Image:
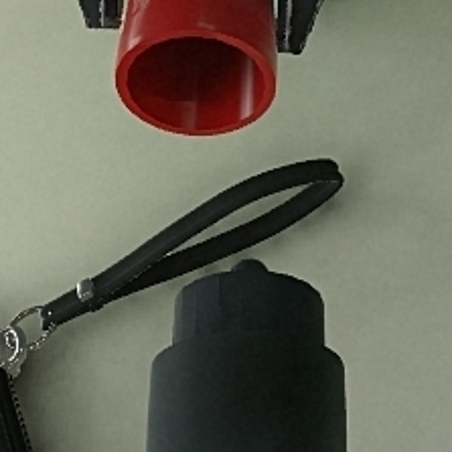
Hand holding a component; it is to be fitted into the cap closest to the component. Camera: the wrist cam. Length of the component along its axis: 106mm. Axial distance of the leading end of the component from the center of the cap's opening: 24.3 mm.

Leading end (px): (249, 260)
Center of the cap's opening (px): (196, 85)
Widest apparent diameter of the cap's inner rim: 138 px
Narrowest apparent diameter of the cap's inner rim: 92 px
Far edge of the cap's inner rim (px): (195, 130)
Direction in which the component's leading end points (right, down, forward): [-0.02, -0.79, 0.62]
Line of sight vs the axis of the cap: 48°
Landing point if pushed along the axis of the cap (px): (253, 89)
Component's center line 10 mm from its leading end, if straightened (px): (247, 346)

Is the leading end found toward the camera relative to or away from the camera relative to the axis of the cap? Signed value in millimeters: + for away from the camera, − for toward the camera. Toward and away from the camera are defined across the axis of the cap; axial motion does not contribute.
0.2

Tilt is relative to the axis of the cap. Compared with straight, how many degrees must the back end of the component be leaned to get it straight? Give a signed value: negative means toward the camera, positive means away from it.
-5°

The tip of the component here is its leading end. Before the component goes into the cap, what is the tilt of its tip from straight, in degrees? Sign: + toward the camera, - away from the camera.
+5°

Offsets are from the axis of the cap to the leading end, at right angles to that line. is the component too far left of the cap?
no
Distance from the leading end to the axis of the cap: 6.9 mm
